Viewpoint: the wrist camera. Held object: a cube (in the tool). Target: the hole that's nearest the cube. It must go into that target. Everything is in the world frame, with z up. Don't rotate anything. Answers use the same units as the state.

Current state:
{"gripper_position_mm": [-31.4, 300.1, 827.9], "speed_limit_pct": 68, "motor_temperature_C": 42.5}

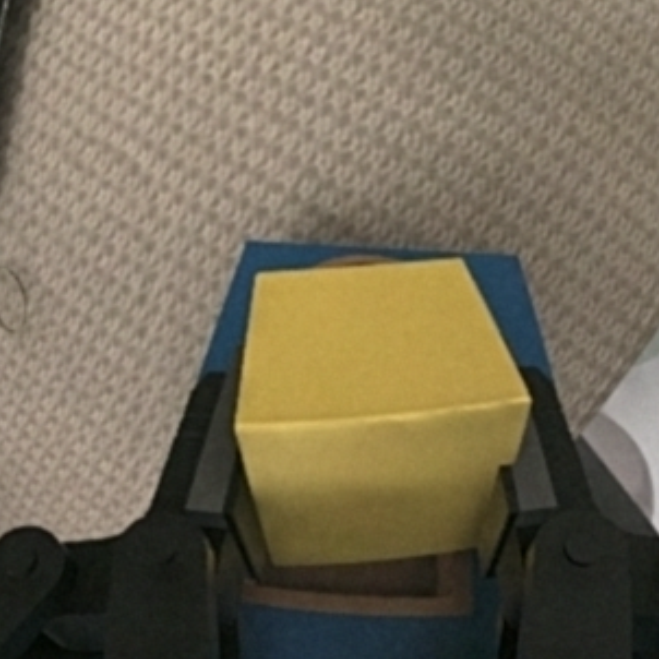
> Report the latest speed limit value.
68%
